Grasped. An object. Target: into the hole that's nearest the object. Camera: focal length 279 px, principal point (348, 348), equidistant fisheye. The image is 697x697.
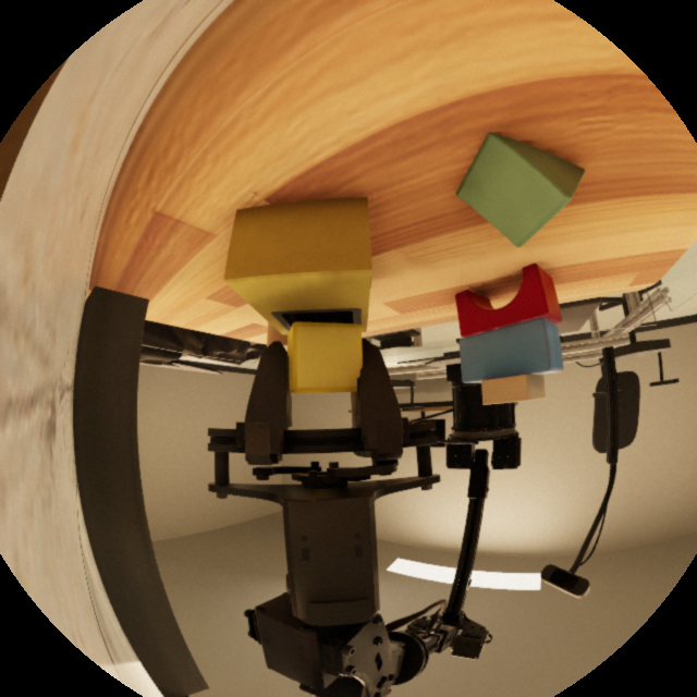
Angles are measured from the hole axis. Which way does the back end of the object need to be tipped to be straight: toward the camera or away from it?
The back end needs to be tipped toward the camera.
